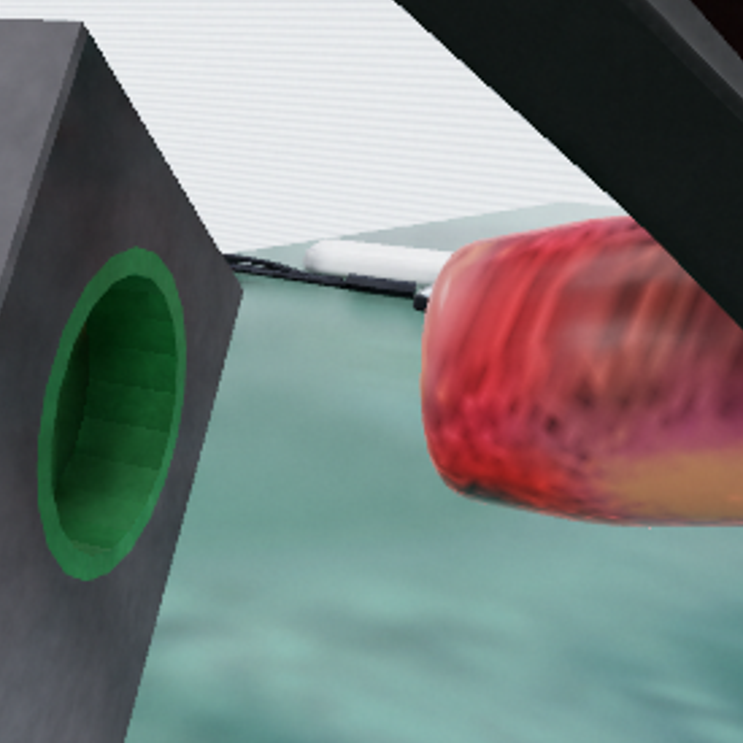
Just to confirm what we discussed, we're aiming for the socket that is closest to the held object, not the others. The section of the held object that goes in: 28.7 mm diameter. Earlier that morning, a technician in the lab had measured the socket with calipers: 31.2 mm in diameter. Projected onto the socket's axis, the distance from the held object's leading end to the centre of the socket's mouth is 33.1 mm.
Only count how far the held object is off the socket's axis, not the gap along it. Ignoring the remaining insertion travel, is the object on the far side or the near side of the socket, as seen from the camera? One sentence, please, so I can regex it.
It is on the far side.
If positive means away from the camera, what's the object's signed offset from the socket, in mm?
+6.8 mm
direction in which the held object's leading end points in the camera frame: [-0.86, -0.03, 0.52]
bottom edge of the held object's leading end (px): (444, 494)
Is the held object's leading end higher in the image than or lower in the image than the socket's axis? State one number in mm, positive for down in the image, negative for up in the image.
-10.6
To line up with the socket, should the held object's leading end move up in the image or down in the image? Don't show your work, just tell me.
down
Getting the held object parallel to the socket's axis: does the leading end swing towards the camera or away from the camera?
towards
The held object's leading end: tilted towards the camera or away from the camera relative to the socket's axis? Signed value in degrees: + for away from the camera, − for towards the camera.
+9.5
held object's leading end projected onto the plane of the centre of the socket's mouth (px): (160, 328)
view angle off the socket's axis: 66.2°
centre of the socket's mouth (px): (121, 416)
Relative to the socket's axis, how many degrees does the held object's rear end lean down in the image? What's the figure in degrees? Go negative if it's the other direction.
-8.0
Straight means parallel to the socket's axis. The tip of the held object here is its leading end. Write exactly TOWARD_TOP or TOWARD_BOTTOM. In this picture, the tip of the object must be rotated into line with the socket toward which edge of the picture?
TOWARD_TOP
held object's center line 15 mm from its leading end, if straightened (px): (602, 395)
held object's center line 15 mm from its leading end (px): (603, 372)
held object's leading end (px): (449, 371)
